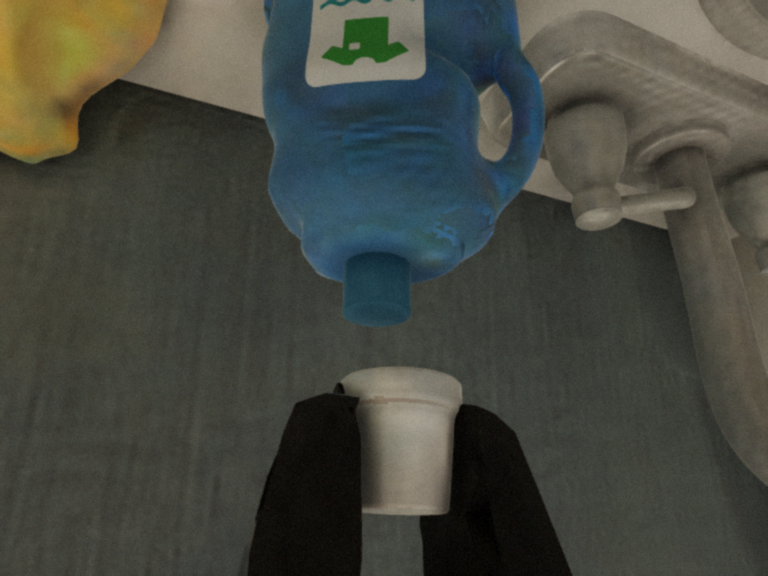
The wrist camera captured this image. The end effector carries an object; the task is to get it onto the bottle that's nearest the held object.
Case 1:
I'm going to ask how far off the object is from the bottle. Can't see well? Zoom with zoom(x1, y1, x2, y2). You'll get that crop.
zoom(230, 210, 530, 510)
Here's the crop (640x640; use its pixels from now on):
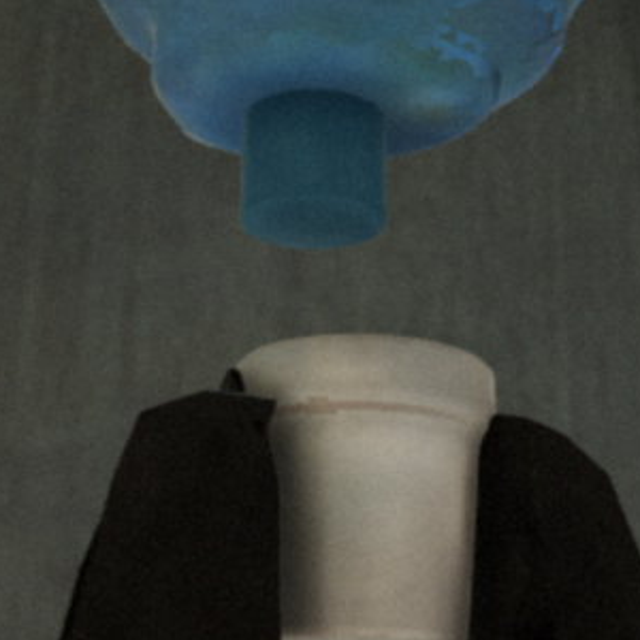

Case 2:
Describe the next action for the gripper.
Tilt the object's rear end 4° away from the camera, pivoting on its leading end. Move the object 5.3 mm left and 2.8 mm away from the camera. Then guide it straight on.

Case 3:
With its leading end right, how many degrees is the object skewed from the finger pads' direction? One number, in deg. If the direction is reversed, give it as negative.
-1
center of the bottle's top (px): (313, 226)
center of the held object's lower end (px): (363, 373)
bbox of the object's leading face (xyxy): [234, 331, 494, 407]
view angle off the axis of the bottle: 70°
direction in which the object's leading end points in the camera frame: [0.03, -0.89, 0.46]
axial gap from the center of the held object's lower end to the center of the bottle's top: 16.1 mm
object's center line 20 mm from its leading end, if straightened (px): (363, 595)
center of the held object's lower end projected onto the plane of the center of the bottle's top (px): (364, 217)
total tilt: 4°
